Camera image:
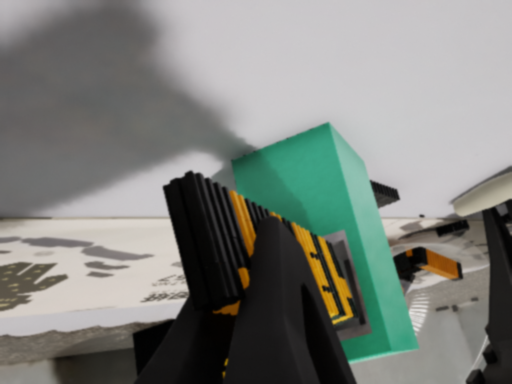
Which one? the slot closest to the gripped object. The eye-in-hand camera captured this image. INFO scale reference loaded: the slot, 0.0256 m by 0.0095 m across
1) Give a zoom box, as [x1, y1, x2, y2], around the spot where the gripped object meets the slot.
[220, 174, 430, 384]
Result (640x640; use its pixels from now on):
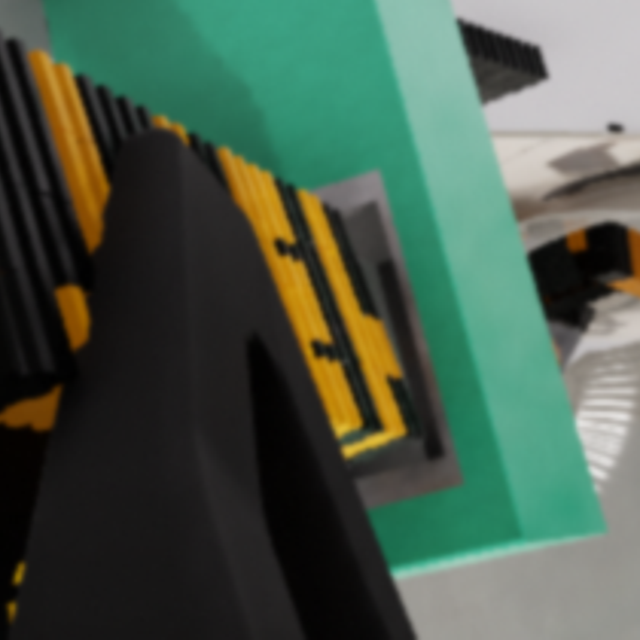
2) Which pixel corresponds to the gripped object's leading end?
(352, 334)
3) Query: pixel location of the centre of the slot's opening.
(364, 337)
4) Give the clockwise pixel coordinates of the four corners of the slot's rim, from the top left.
(289, 226), (377, 199), (445, 457), (352, 480)
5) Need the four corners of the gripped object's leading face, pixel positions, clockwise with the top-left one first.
(280, 237), (342, 210), (428, 438), (362, 463)
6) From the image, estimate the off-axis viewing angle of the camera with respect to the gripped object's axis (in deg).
19 degrees
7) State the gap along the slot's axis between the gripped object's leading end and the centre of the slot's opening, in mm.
3.8 mm
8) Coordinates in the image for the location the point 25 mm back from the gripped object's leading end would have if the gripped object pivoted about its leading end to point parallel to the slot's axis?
(261, 307)
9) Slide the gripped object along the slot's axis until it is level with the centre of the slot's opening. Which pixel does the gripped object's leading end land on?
(363, 337)
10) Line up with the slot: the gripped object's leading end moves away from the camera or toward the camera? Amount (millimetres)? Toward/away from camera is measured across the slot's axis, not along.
Toward, 0.1 mm
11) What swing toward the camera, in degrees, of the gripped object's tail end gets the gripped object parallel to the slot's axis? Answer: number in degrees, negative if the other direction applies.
1
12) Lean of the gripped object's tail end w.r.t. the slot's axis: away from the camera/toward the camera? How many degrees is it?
Away, 1 degree
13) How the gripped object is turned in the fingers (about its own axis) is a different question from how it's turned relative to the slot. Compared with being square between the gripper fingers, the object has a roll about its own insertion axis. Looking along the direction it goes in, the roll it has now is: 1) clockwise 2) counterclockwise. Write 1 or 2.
2
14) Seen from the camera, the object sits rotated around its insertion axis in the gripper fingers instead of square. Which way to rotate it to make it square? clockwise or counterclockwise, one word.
clockwise
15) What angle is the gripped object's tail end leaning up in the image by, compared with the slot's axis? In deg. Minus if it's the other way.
1
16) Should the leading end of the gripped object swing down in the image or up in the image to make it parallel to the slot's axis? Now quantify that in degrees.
Up, 1 degree
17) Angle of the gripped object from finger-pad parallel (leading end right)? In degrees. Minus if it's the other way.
0
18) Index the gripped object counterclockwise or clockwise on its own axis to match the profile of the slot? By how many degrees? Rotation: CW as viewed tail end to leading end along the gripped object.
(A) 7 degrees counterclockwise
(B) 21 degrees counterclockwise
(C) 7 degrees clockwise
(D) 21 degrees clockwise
C
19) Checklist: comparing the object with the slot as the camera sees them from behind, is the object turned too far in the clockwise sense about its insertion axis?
No
